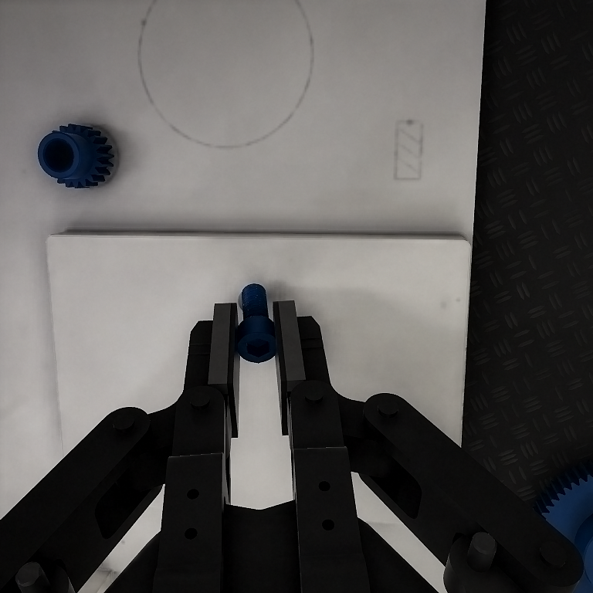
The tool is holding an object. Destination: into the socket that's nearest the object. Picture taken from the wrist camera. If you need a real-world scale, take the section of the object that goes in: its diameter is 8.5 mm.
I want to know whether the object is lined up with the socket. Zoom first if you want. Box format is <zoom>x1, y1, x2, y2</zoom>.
<zoom>190, 220, 310, 340</zoom>
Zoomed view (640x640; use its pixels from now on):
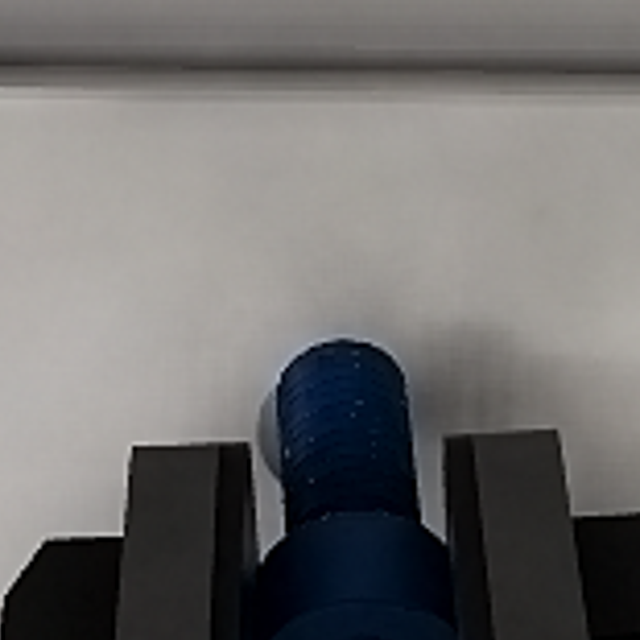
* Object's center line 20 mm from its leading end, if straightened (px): (275, 450)
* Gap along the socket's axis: 6.6 mm
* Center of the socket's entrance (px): (325, 433)
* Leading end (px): (340, 387)
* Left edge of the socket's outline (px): (258, 432)
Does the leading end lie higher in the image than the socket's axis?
Yes
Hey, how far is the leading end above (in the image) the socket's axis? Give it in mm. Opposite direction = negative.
4.4
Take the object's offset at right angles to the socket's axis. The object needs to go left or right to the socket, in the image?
Left
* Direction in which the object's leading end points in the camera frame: [-0.10, -0.60, 0.80]
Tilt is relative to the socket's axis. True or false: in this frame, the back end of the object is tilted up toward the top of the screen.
False
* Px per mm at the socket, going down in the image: 14.8
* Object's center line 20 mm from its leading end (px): (356, 587)
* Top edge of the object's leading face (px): (341, 333)
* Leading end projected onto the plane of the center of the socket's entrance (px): (359, 368)
